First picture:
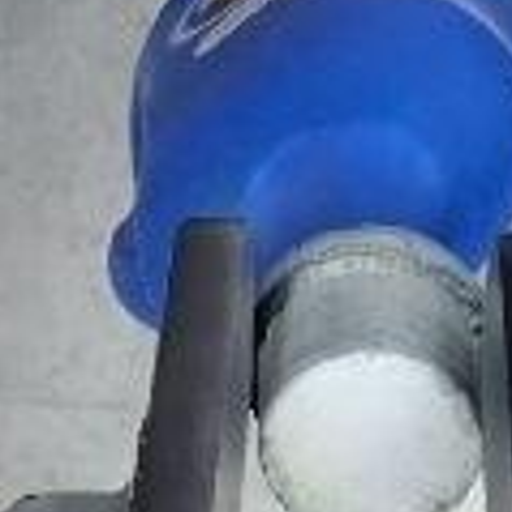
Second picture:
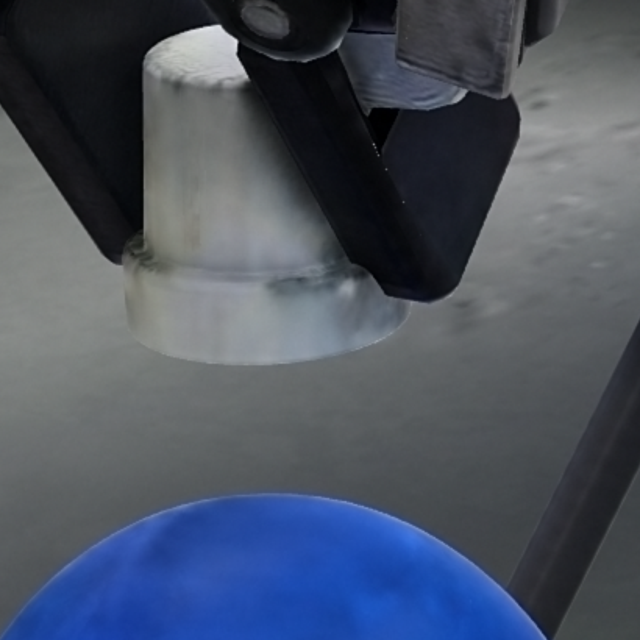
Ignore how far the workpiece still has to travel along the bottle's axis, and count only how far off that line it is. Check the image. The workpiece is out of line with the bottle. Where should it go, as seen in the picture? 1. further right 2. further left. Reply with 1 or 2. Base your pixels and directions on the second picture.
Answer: 2

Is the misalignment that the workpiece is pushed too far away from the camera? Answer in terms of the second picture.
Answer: No

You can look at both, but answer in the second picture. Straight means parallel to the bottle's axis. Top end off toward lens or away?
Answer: away

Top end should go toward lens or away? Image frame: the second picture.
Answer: toward
